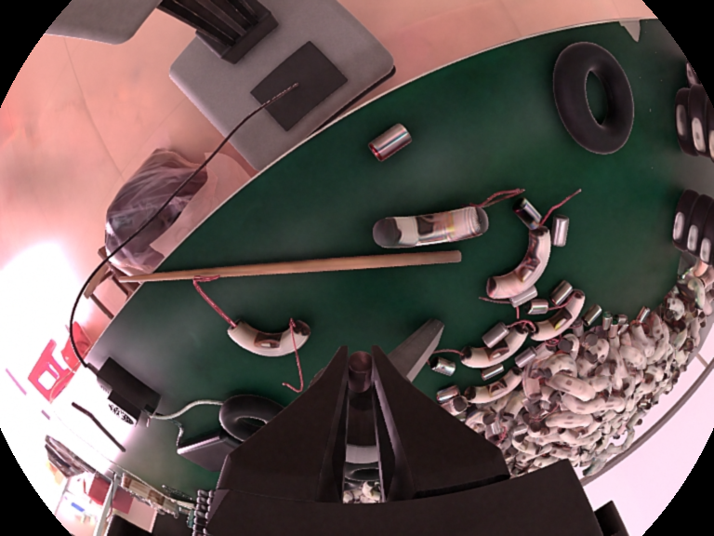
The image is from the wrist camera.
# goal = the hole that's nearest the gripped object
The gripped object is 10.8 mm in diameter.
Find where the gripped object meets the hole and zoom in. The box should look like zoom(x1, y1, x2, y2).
zoom(310, 320, 410, 420)
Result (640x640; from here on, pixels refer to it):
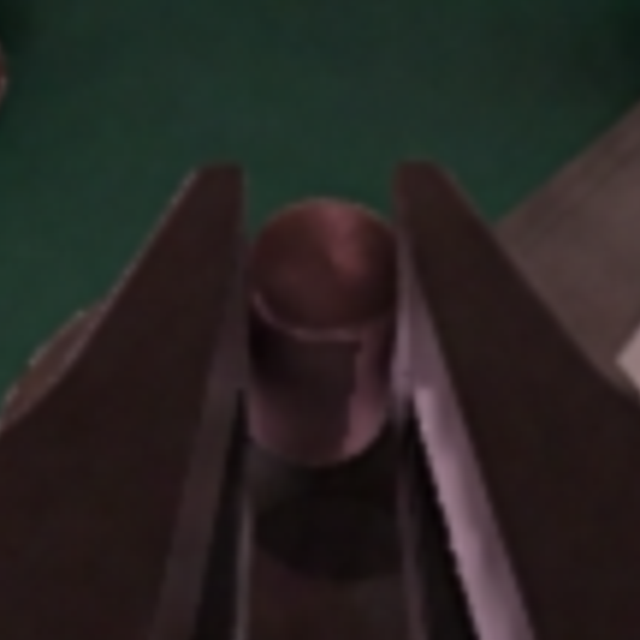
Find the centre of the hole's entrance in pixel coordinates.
(342, 493)
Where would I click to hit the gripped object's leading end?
(313, 403)
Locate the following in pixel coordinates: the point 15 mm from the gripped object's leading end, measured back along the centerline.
(325, 291)
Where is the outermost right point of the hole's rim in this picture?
(449, 506)
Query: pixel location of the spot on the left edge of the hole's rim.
(235, 477)
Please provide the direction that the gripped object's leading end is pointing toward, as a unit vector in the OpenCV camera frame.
[-0.05, 0.81, 0.58]
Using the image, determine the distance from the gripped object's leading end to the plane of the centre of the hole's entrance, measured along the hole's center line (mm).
3.8 mm
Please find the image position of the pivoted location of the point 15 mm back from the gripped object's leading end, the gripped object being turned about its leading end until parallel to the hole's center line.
(331, 267)
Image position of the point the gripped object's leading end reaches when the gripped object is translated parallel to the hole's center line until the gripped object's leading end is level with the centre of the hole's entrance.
(309, 434)
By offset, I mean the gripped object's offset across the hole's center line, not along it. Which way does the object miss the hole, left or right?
left
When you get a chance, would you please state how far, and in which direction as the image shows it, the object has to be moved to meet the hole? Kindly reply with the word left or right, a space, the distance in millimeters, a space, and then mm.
right 3.1 mm
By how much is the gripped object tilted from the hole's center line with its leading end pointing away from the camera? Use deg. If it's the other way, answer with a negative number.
8
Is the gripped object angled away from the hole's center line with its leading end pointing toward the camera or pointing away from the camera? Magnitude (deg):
away, 8°
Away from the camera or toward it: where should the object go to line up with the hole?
Toward it
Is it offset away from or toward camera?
Away
